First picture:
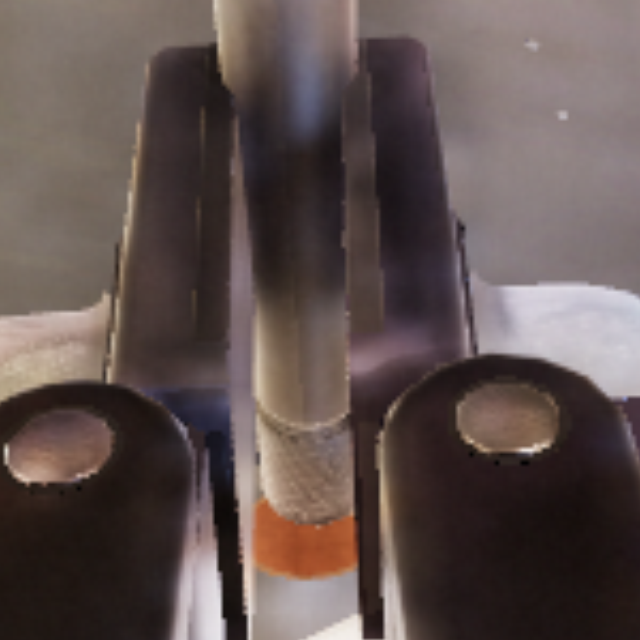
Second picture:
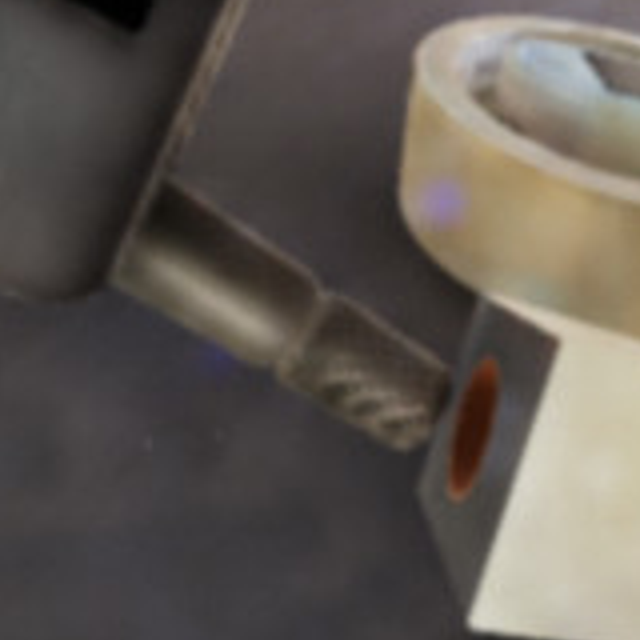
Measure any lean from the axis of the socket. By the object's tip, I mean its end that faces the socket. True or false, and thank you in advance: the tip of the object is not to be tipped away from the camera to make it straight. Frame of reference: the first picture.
True
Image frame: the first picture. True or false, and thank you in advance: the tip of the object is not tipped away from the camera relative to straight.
False
